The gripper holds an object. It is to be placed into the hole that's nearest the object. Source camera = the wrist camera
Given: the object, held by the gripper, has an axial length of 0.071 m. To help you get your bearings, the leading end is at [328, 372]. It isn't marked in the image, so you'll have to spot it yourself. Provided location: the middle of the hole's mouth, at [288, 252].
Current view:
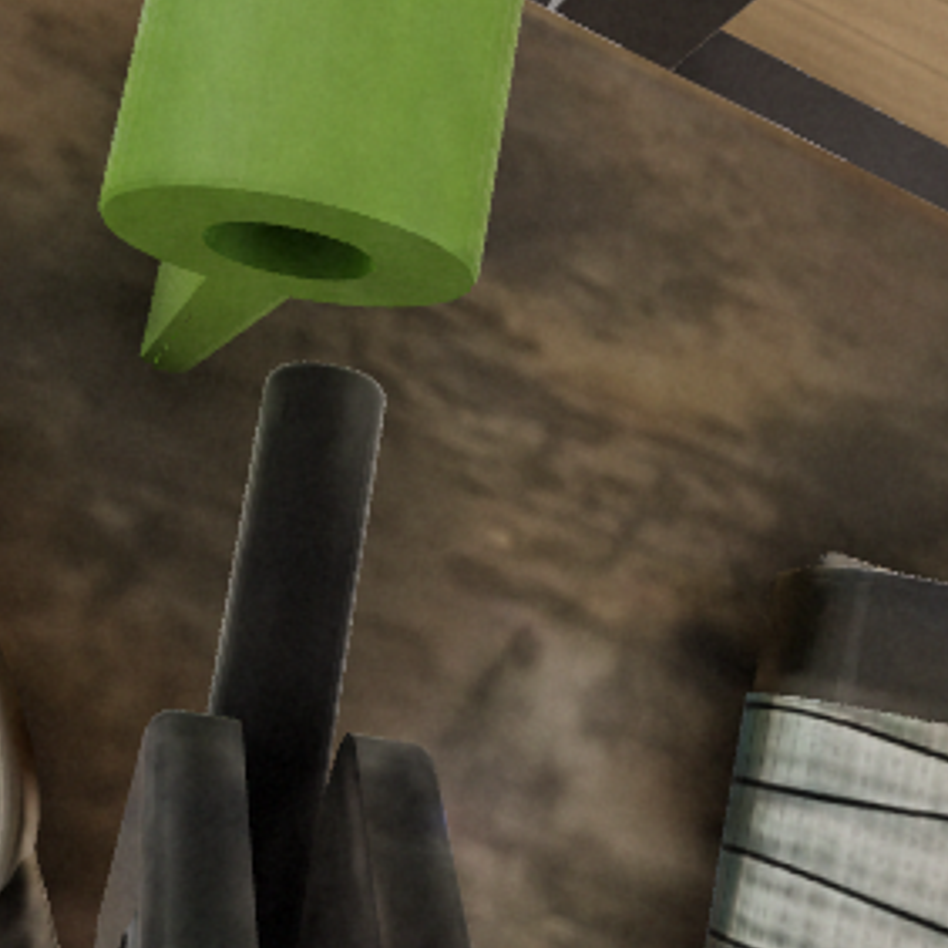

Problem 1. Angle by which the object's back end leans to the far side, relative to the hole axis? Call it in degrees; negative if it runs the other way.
-2
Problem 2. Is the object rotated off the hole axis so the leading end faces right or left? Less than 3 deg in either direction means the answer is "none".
none
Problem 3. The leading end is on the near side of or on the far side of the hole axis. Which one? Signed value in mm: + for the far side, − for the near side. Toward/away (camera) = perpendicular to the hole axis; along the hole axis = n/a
2.4
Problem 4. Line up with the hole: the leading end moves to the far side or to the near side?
Near side
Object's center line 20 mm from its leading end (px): [287, 616]
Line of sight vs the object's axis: 78 deg
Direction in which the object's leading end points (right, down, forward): [0.15, -0.95, 0.26]
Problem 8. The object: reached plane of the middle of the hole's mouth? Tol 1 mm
No
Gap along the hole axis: 8.8 mm
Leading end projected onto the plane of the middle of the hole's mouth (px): [347, 271]
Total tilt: 2 deg
